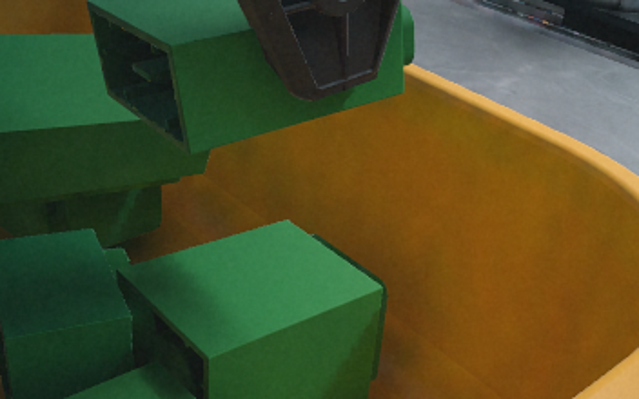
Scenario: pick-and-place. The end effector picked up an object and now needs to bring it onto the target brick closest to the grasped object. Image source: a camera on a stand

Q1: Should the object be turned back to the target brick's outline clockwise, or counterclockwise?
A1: counterclockwise
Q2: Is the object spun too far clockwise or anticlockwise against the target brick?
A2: clockwise
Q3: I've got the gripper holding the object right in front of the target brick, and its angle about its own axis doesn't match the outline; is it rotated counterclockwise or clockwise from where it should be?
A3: It's rotated 5° clockwise from where it should be.
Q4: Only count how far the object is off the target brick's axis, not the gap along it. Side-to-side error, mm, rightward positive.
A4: -0.6 mm
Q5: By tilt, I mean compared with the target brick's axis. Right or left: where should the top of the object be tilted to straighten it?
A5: right
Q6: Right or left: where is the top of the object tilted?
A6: left
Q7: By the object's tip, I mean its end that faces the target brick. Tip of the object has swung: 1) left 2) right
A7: 2
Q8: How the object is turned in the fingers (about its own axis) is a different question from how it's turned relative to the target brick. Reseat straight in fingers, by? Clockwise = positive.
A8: -2°
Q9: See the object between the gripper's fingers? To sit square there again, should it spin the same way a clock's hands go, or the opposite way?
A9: It should spin the opposite way to a clock's hands, by 2°.
